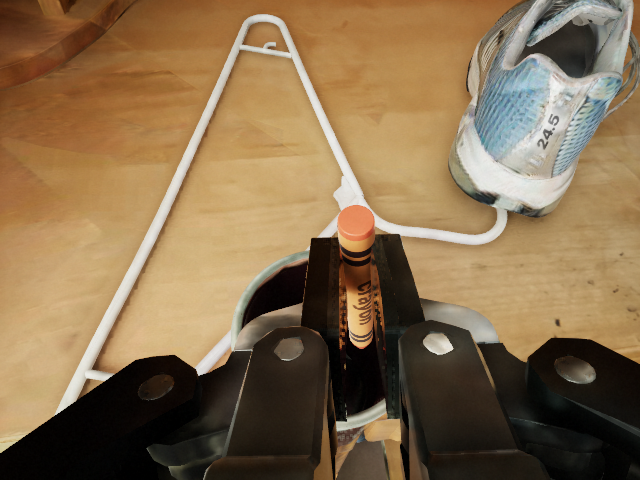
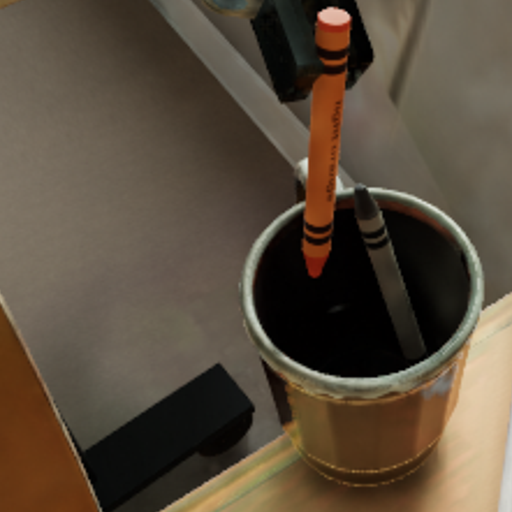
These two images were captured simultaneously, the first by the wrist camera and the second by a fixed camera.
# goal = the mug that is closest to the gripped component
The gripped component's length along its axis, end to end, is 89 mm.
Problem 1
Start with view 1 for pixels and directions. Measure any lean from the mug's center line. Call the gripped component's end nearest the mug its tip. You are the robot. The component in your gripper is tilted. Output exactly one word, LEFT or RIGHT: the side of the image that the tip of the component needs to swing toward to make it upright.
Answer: LEFT
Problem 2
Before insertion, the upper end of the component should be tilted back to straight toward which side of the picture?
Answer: Right
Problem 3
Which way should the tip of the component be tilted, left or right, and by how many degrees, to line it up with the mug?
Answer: Left, 7 degrees
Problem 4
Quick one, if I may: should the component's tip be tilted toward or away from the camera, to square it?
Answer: Toward
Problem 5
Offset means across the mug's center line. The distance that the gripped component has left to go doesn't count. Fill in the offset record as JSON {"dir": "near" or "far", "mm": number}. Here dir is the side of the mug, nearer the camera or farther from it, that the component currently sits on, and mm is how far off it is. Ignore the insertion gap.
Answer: {"dir": "near", "mm": 3.4}
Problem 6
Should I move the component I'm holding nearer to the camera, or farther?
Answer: I should move it farther.
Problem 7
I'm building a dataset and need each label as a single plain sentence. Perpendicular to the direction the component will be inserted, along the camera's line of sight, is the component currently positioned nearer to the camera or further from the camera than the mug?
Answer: It is positioned nearer to the camera.
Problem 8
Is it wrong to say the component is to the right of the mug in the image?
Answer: No
